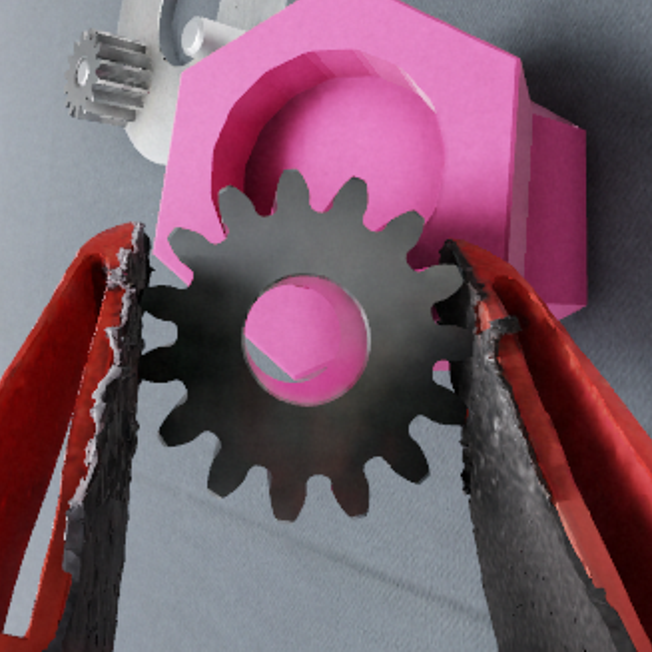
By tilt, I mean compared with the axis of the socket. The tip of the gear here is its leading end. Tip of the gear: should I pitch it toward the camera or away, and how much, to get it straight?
Toward, 25°
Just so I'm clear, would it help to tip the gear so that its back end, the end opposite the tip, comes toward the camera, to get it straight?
No
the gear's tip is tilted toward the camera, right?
no
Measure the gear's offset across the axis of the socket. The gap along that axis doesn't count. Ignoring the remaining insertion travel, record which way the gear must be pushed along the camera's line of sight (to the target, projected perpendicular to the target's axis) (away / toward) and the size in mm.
Away, 14.0 mm
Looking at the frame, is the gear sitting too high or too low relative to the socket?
Too low
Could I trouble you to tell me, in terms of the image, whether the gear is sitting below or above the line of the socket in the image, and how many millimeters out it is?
Below, 28.7 mm
